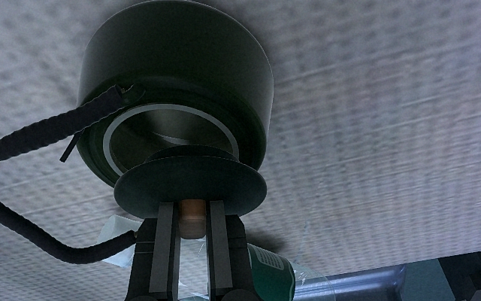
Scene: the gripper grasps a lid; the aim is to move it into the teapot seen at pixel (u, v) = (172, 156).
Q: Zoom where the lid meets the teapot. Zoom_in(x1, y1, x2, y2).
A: zoom_in(50, 0, 350, 300)
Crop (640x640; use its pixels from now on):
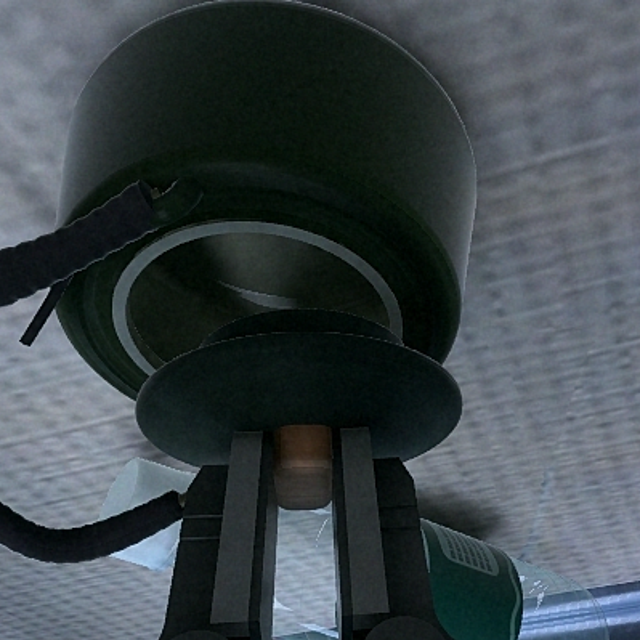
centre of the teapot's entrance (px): (260,332)
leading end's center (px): (303,363)
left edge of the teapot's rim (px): (124,319)
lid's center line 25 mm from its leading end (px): (304,484)
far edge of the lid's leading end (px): (294,408)
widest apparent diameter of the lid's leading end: 213 px
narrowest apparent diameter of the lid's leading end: 101 px
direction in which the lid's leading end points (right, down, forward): [-0.07, -0.85, 0.52]
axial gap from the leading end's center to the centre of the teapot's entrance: 9 mm
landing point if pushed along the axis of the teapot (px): (306,332)
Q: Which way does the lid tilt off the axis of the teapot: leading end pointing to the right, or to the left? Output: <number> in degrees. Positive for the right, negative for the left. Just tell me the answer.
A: -5
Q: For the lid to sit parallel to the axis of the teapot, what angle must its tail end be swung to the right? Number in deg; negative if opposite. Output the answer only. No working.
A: -5
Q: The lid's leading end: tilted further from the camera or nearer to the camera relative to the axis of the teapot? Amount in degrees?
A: nearer, 11 degrees
